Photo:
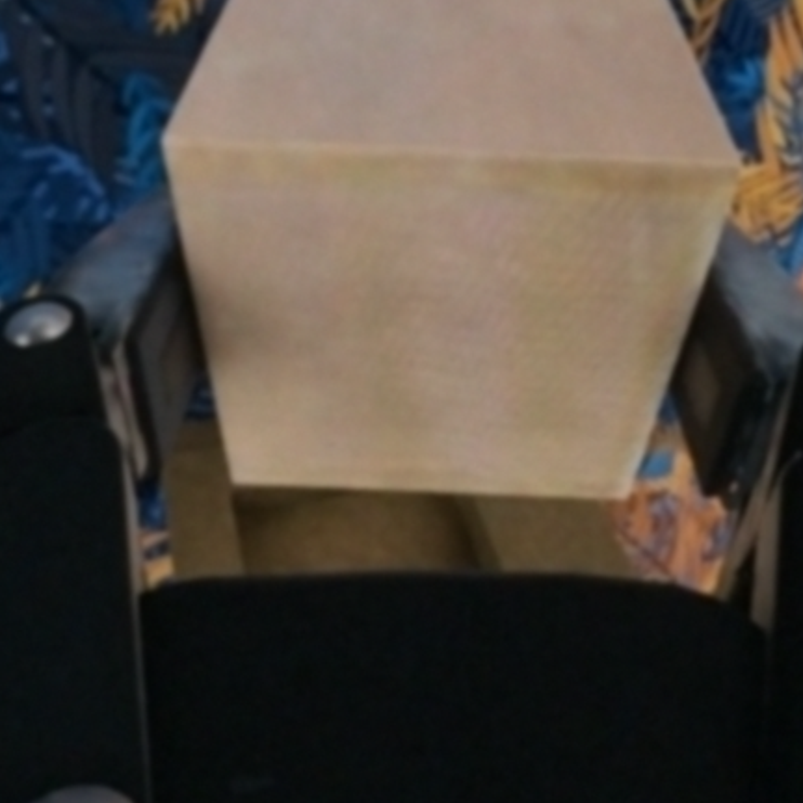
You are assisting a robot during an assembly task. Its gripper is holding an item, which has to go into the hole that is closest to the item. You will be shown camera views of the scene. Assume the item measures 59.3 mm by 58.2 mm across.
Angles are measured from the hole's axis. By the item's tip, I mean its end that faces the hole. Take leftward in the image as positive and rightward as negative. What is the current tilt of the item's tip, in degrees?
-7°
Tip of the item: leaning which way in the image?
Right
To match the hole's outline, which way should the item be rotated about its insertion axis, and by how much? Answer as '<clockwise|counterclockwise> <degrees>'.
counterclockwise 20
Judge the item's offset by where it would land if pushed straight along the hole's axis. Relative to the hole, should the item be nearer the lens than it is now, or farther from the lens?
Nearer
